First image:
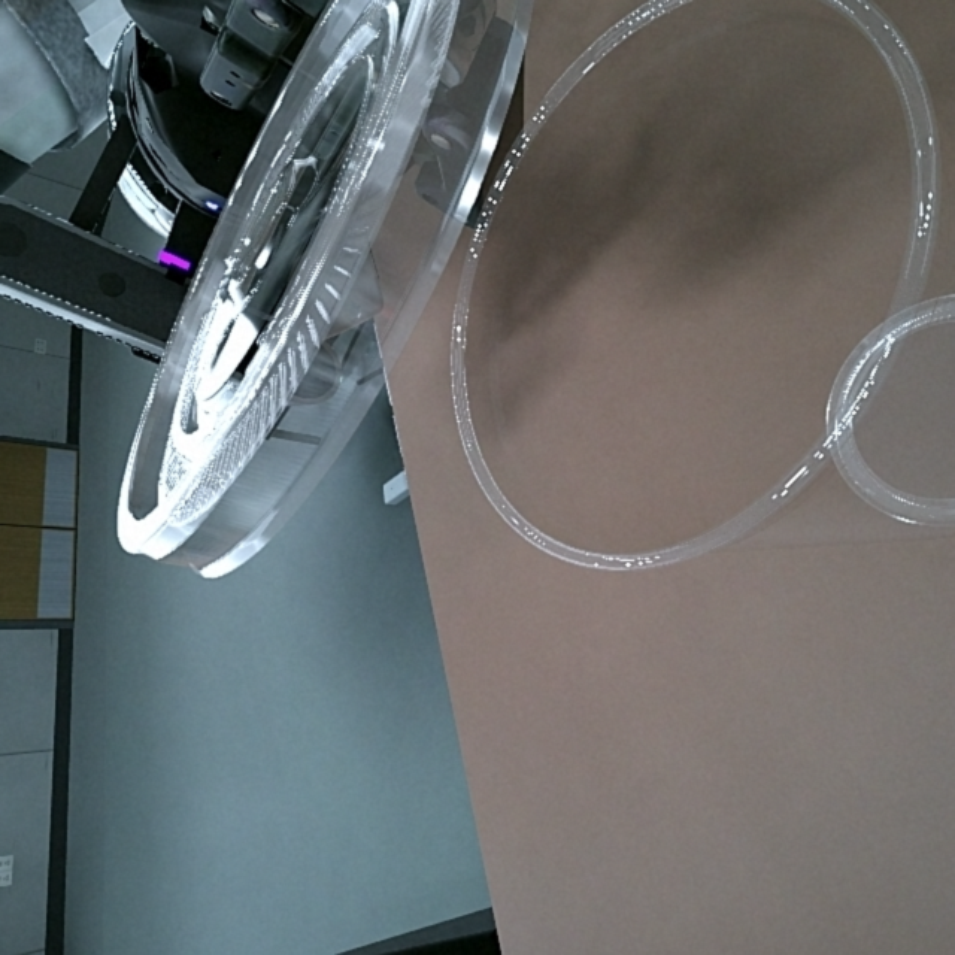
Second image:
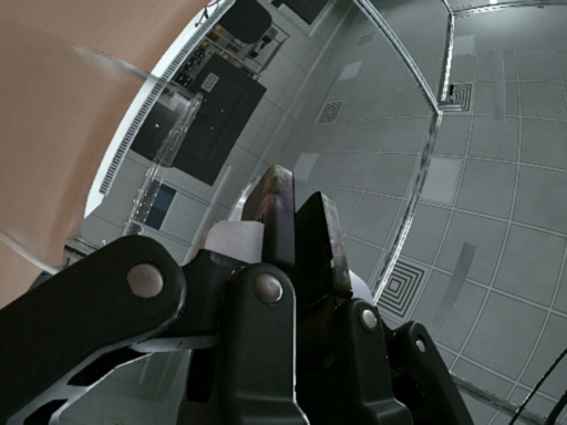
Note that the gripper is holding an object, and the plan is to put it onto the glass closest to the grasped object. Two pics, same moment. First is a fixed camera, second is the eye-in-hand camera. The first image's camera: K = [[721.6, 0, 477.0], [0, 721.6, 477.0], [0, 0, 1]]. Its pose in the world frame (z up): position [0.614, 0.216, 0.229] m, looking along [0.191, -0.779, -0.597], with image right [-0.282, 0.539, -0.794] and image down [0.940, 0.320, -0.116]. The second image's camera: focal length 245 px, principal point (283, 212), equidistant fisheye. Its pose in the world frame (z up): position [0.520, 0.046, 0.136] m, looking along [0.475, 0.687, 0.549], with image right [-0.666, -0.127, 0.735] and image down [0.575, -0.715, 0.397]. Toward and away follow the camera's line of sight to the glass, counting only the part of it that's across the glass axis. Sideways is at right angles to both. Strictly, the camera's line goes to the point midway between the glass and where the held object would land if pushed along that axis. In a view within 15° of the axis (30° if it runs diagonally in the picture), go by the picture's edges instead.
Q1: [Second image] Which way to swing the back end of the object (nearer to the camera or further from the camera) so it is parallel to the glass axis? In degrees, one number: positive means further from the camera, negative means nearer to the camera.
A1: 14

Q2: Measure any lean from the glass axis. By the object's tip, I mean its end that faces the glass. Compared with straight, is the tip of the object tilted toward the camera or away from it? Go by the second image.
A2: The tip is tilted 14° away from the camera.

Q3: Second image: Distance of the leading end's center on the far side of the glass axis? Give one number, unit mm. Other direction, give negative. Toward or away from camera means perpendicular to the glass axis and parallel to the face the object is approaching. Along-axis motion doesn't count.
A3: -1.4

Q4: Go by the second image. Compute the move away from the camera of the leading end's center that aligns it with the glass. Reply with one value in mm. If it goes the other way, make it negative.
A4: 1.4

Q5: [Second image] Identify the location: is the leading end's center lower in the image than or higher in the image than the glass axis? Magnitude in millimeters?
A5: lower, 20.0 mm

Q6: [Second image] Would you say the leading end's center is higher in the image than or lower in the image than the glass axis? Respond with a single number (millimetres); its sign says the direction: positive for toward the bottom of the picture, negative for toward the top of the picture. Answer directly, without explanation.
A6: 20.0
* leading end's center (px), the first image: (321, 259)
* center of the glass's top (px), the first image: (613, 277)
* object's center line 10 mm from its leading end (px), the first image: (259, 225)
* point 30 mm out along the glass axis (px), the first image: (473, 219)
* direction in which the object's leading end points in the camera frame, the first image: [0.79, 0.35, 0.50]
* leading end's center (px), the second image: (216, 273)
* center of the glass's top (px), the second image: (146, 196)
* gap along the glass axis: 44.3 mm
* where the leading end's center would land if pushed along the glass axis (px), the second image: (128, 239)
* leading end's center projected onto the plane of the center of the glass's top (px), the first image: (535, 328)

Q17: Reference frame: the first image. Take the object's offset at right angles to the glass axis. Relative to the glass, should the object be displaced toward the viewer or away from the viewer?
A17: Toward the viewer

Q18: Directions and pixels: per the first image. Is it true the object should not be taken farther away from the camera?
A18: Yes
